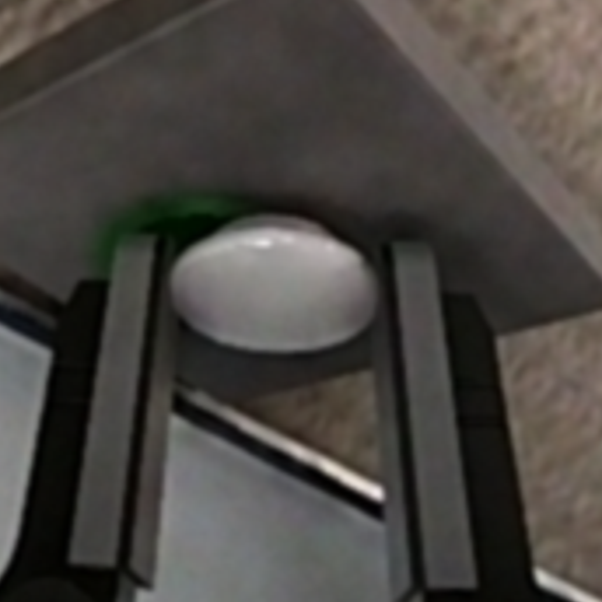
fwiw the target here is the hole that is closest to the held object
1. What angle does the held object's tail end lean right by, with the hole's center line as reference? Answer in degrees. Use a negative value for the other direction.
2

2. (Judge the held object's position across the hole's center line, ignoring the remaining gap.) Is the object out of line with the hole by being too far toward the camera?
Yes

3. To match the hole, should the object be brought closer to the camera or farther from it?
Farther
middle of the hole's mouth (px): [216, 272]
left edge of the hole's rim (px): [119, 262]
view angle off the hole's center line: 60 degrees
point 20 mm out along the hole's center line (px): [202, 405]
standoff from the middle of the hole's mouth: 2.9 mm
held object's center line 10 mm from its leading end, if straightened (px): [271, 320]
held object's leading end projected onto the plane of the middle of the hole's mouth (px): [275, 236]
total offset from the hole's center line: 14.3 mm
